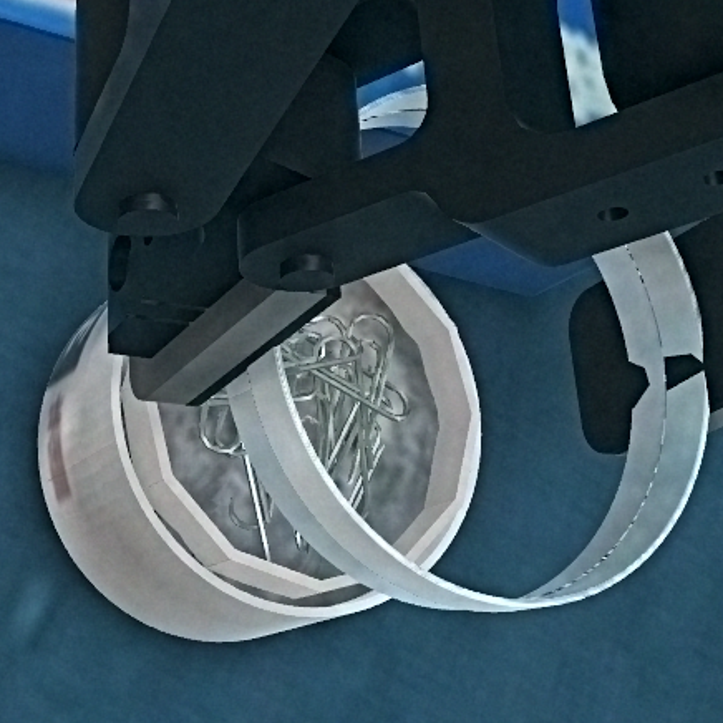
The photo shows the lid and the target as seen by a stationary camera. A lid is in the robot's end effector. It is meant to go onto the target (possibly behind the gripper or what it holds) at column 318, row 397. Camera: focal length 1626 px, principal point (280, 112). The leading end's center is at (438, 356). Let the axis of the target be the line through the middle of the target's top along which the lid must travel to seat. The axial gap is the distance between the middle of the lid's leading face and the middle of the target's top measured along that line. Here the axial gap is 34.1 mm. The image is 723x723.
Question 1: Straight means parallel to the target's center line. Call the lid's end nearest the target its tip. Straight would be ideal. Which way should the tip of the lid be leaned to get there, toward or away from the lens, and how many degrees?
Away from the lens, 2°

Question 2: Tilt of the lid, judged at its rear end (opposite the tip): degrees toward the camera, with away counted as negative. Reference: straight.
-2°

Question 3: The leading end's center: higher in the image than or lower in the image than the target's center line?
Lower

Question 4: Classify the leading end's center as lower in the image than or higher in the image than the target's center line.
Lower

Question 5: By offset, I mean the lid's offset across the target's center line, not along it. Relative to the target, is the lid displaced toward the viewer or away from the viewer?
Toward the viewer

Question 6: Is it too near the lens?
Yes

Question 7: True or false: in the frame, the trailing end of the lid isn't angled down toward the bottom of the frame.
False

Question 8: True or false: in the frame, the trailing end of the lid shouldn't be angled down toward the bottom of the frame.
True
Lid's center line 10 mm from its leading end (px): (487, 337)
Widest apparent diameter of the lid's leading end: 495 px
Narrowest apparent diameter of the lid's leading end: 395 px
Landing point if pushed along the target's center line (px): (313, 417)
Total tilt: 4°
